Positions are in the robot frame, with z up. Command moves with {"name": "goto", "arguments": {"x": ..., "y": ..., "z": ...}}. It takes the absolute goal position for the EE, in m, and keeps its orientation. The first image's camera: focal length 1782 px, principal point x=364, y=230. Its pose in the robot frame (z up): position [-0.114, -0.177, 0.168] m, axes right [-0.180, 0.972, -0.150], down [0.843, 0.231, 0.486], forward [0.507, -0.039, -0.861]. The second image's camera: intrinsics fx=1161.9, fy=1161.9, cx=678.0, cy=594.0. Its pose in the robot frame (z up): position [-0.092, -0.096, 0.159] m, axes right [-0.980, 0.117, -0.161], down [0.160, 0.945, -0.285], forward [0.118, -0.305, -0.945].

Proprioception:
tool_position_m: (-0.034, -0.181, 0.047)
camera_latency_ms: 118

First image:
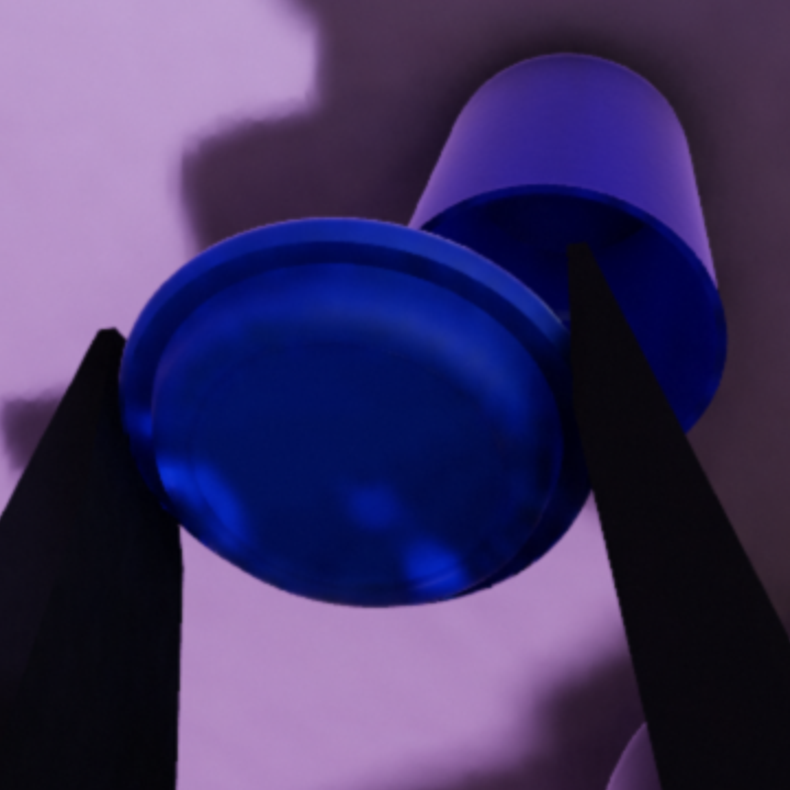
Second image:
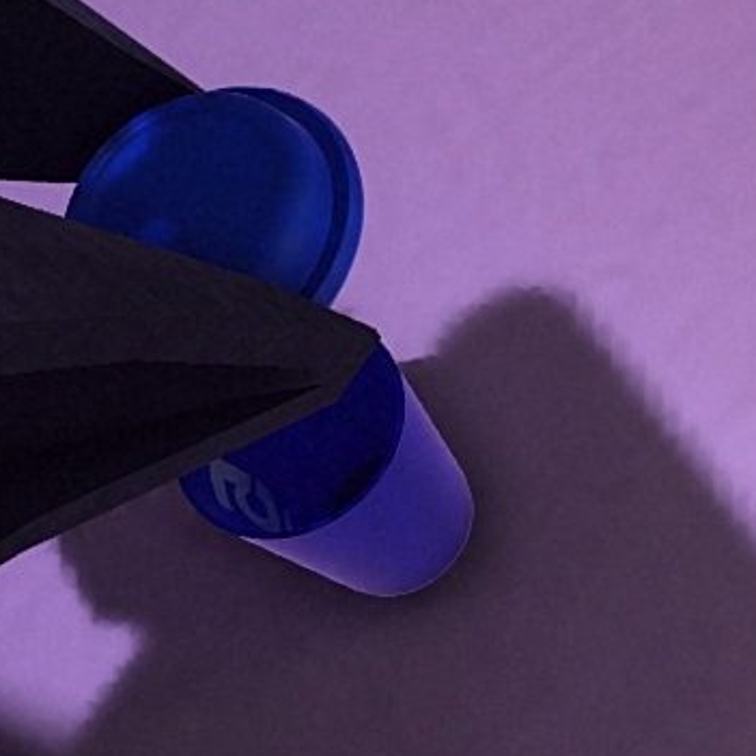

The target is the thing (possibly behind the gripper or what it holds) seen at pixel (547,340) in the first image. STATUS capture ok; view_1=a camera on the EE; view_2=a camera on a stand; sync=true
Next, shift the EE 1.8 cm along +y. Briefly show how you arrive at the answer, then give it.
Now at (-0.034, -0.181, 0.047)
Move by (0.000, 0.018, 0.000)
x: -0.034 + 0.000 = -0.034
y: -0.181 + 0.018 = -0.163
z: 0.047 + 0.000 = 0.047
=> {"name": "goto", "arguments": {"x": -0.034, "y": -0.163, "z": 0.047}}
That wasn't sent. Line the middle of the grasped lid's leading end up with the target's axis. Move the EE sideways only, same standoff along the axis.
{"name": "goto", "arguments": {"x": -0.034, "y": -0.167, "z": 0.047}}
